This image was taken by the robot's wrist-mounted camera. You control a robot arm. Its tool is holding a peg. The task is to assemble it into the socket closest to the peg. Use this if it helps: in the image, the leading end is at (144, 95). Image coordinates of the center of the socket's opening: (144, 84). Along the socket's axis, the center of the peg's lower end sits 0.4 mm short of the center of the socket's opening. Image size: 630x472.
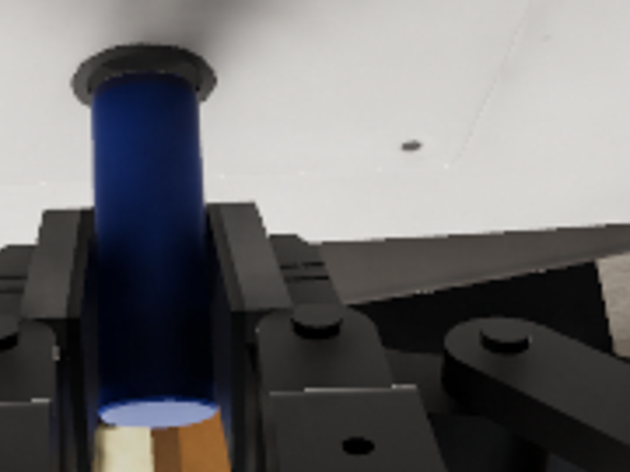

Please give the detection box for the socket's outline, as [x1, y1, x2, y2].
[86, 52, 201, 113]
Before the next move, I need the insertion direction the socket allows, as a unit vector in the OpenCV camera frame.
[-0.05, -0.87, 0.49]
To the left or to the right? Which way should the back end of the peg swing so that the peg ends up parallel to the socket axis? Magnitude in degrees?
0 deg
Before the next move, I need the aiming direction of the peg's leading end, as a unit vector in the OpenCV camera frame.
[-0.05, -0.88, 0.47]
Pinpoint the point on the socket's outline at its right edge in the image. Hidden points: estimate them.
(202, 81)
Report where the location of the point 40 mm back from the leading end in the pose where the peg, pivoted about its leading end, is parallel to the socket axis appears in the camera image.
(155, 349)
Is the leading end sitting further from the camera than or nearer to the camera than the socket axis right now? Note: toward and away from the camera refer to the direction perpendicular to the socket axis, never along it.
Further
